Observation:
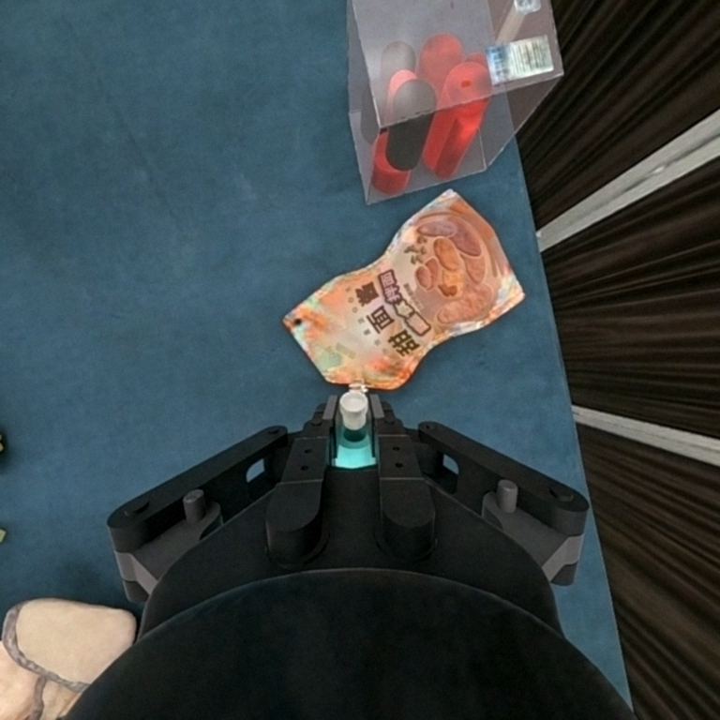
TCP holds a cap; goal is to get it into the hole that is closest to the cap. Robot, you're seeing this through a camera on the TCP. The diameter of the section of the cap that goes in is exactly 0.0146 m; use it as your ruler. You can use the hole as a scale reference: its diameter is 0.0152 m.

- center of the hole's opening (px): (354, 433)
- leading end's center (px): (354, 420)
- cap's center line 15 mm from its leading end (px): (353, 405)
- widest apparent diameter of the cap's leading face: 22 px
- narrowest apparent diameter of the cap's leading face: 18 px
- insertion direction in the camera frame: [0.01, 0.90, 0.43]
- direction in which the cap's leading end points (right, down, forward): [0.01, 0.78, 0.62]
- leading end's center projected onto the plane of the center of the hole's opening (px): (354, 430)
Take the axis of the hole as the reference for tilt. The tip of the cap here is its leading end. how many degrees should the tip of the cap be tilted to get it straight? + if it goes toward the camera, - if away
+13°
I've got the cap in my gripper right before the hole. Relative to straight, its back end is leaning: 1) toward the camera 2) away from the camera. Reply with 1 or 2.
1
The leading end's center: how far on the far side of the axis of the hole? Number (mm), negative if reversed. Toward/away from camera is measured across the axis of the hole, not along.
+3
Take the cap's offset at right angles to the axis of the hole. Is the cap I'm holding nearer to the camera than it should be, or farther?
It's farther than it should be.
